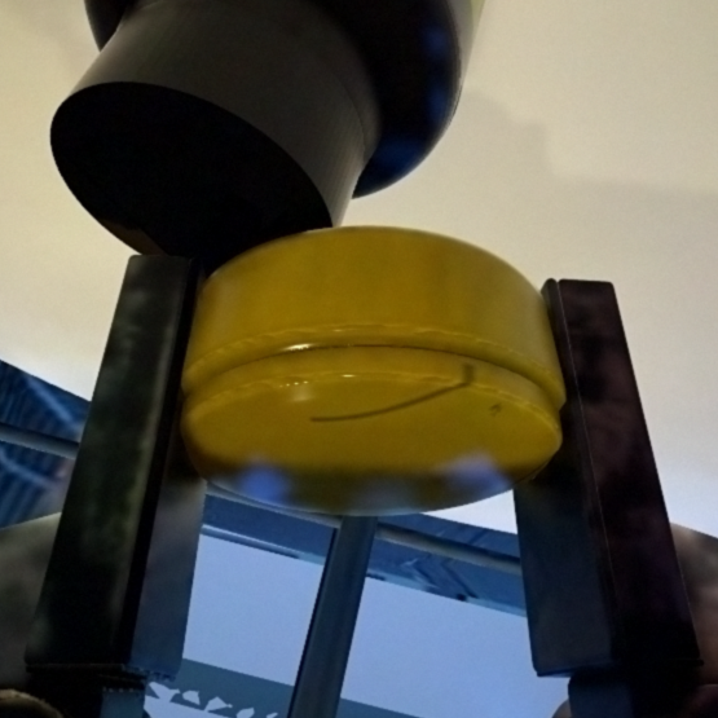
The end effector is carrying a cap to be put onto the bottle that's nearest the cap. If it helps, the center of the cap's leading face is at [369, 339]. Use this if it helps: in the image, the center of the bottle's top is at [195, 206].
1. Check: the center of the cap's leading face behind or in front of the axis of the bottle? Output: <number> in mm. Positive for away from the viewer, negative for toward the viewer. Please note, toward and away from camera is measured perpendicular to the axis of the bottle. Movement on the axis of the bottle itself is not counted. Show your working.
Leading end at [369, 339], bottle at [195, 206]
Gap along the axis ≈ 5.8 mm
Pushed straight on, it lands at [381, 298]
Its miss has a component of 17.3 px away from the viewer
Scale that way ≈ 4.9 px/mm
Offset = 17.3 / 4.9 = 3.5 mm
=> 3.5
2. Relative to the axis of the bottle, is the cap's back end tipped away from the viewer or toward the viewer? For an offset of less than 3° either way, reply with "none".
toward
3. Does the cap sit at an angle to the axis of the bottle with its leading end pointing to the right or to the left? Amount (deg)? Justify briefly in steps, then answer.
Leading end at [369, 339]
10 mm back along its center line: [369, 420]
If it were straight, that would be at [347, 418]
The difference has a component of 20.4 px to the right
At about 9.21 px/mm, that's 20.4 / 9.21 = 2.2 mm
Its back end leans asin(2.2 / 10) = 13° that way, so its leading end points to the left
=> left, 13°
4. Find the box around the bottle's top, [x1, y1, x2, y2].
[48, 83, 334, 292]
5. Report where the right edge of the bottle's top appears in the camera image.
[331, 260]
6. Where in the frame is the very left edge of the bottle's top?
[48, 148]
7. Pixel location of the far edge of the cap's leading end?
[326, 407]
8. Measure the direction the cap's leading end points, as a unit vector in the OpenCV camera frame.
[0.00, -0.85, 0.53]
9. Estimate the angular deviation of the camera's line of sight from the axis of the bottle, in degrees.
56°
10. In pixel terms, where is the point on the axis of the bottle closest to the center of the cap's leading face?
[174, 247]
